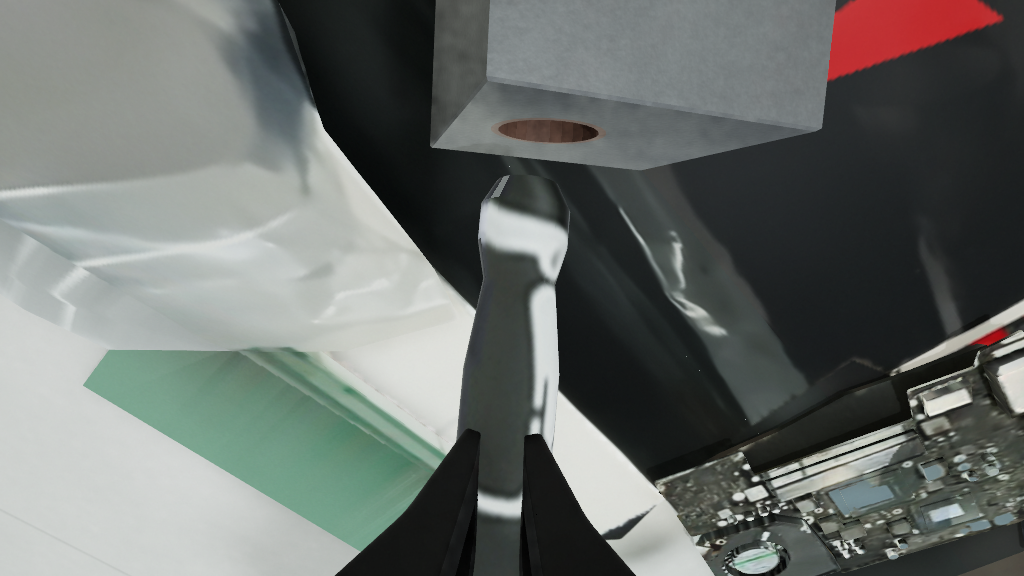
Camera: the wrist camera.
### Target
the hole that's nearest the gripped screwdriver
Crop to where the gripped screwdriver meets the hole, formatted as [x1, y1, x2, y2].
[280, 20, 750, 490]
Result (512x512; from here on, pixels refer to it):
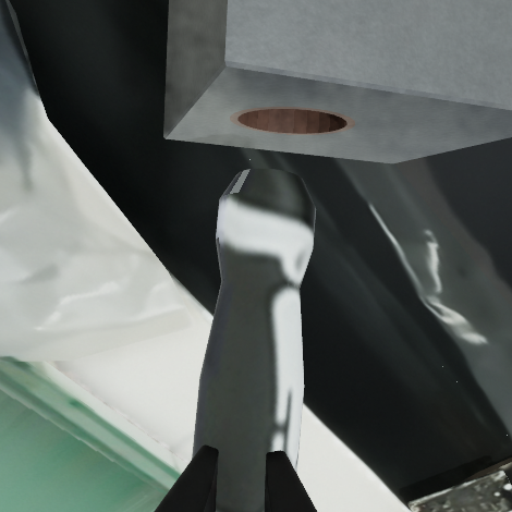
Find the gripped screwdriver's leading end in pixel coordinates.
(269, 179)
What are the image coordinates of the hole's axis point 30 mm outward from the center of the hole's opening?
(283, 268)
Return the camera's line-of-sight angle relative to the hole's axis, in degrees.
78°
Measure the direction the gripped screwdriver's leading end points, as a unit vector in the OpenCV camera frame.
[0.09, -0.99, 0.09]
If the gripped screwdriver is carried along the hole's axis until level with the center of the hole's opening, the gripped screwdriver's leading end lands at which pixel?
(273, 121)
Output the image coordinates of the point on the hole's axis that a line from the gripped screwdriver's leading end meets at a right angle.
(288, 180)
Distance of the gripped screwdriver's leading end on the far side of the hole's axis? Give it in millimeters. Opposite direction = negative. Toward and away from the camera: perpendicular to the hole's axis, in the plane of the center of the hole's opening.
0.1
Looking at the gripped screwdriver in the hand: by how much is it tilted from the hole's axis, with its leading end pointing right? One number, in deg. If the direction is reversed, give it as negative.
1
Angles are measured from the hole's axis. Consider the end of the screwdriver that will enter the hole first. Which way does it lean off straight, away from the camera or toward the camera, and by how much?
Away from the camera, 10°
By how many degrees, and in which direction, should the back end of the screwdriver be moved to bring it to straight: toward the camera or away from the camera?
10°, away from the camera
